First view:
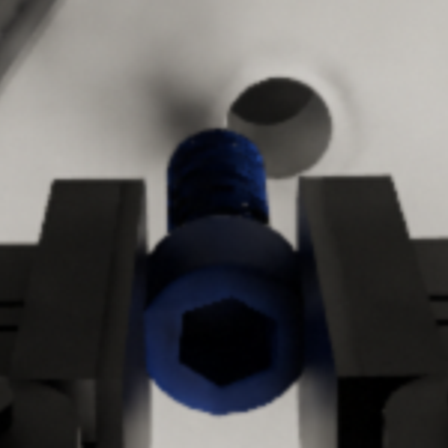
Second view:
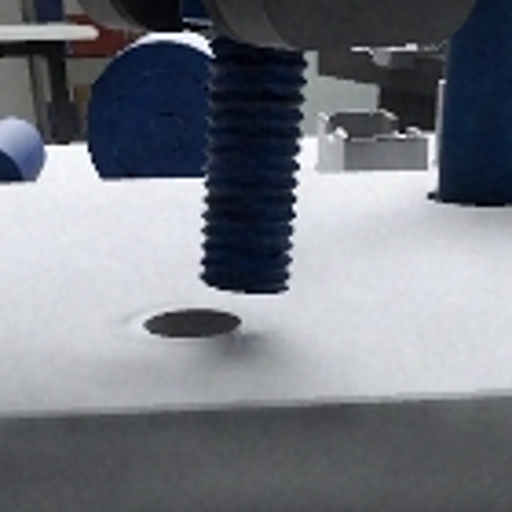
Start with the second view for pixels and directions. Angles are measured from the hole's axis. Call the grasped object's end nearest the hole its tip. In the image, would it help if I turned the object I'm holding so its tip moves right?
Yes

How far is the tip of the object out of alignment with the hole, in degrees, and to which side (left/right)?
6 degrees, left

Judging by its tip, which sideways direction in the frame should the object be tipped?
Right

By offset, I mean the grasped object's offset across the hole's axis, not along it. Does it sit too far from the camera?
No.

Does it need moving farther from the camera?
Yes.

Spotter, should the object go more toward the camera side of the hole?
No

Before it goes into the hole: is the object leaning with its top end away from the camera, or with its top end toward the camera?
away

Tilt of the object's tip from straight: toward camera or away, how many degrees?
Toward, 3°

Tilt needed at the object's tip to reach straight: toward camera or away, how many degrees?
Away, 3°

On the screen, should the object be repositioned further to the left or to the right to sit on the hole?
It should be repositioned further to the left.

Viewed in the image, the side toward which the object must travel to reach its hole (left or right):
Left

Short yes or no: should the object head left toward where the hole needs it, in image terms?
Yes
